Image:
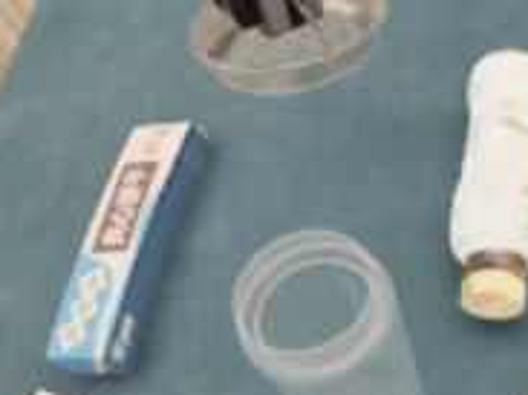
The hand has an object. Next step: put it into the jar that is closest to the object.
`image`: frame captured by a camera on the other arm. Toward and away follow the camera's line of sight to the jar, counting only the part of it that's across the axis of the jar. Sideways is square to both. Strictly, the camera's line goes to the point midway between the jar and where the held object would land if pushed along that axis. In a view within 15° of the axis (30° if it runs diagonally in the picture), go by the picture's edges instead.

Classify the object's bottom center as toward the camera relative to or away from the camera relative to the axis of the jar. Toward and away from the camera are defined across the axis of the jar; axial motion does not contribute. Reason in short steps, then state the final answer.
Bottom at (295, 49), jar at (301, 289)
Gap along the axis ≈ 97.7 mm
Pushed straight in, it lands at (354, 216)
Its miss has a component of 45.7 px away from the camera
Scale that way ≈ 1.99 px/mm
Offset = 45.7 / 1.99 = 23.0 mm
=> Away
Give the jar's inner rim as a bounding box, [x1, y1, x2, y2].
[237, 234, 369, 348]
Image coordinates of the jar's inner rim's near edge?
(324, 342)
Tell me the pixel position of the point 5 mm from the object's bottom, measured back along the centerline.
(292, 37)
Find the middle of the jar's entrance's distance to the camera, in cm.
27.1 cm
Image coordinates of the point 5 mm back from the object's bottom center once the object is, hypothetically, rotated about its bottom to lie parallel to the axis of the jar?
(290, 38)
